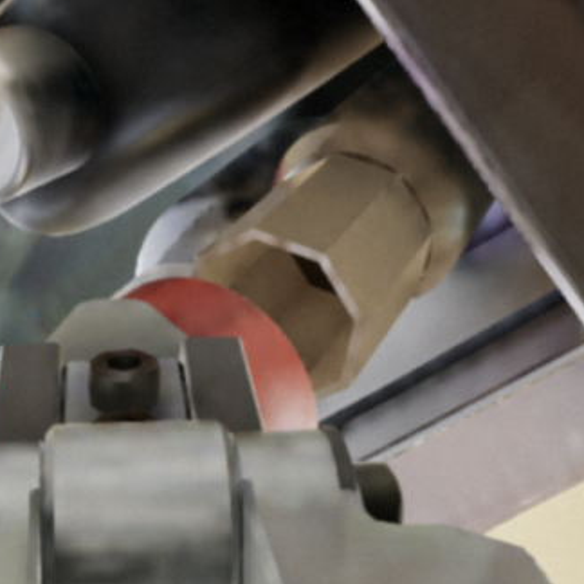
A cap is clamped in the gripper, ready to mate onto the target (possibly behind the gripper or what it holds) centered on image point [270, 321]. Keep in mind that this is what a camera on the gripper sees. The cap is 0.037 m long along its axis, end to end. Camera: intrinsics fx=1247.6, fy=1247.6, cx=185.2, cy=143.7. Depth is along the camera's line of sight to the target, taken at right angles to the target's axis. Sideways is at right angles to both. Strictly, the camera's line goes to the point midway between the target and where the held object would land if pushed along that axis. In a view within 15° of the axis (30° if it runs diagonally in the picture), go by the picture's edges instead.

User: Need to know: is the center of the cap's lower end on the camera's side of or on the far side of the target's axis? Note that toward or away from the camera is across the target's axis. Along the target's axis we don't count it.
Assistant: far side
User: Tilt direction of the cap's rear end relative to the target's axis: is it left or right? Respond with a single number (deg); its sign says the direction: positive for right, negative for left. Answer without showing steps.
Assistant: -5
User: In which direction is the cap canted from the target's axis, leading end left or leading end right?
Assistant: right
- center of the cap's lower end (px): (203, 395)
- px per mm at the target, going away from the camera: 6.2
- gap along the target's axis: 17 mm
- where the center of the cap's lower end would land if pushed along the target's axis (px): (254, 337)
